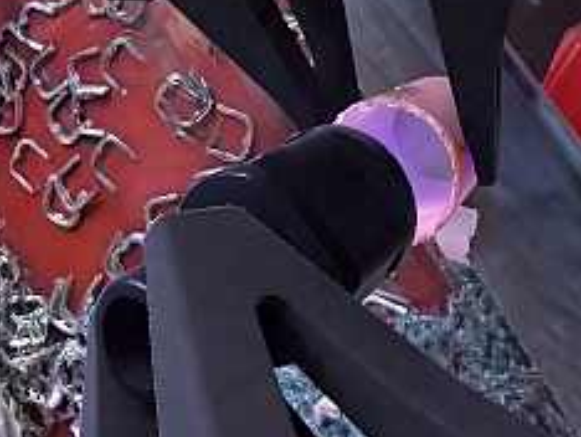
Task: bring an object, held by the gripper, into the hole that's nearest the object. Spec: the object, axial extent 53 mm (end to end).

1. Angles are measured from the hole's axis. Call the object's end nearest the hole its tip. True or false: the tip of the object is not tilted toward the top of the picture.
False
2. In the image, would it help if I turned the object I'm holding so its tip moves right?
No
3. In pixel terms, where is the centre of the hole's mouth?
(387, 171)
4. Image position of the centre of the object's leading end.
(345, 201)
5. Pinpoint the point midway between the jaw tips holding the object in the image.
(162, 255)
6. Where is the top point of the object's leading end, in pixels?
(341, 123)
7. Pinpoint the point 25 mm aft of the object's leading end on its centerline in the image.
(267, 253)
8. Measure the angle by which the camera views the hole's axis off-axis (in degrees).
19°
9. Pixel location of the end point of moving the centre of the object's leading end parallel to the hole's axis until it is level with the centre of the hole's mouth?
(388, 168)
